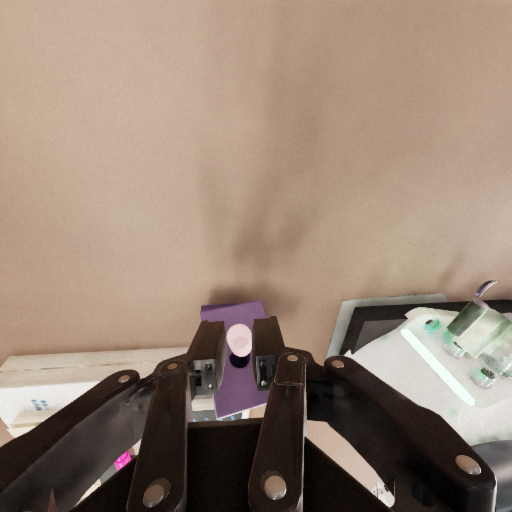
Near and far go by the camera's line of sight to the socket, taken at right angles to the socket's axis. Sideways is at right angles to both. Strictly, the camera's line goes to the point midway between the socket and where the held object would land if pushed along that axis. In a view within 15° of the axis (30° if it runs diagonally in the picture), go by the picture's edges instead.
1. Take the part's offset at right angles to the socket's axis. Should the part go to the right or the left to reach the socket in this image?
The right

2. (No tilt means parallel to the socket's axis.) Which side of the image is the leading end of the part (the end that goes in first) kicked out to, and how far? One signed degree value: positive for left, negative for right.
-6°

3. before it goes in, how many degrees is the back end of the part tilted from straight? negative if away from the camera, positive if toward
+9°

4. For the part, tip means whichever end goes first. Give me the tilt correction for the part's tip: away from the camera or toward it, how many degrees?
Toward the camera, 9°

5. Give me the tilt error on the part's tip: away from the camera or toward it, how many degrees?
Away from the camera, 9°

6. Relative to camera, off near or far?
Far

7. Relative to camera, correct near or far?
Near
